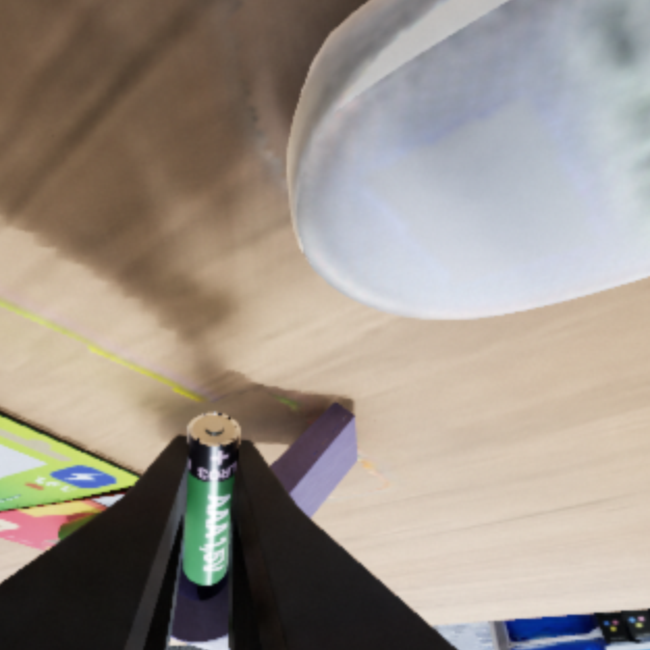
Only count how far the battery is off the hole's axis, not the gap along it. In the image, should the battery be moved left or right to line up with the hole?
Left
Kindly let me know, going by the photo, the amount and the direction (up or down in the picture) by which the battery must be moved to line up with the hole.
Up, 1 mm
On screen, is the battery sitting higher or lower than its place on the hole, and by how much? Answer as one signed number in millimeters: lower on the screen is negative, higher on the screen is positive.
-1 mm
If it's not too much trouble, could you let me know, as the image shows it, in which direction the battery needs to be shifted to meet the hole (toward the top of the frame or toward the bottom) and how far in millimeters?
Toward the top of the frame, 1 mm
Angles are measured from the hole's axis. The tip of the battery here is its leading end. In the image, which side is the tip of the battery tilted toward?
Left
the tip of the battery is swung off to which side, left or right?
left
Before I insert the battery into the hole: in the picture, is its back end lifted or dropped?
Lifted
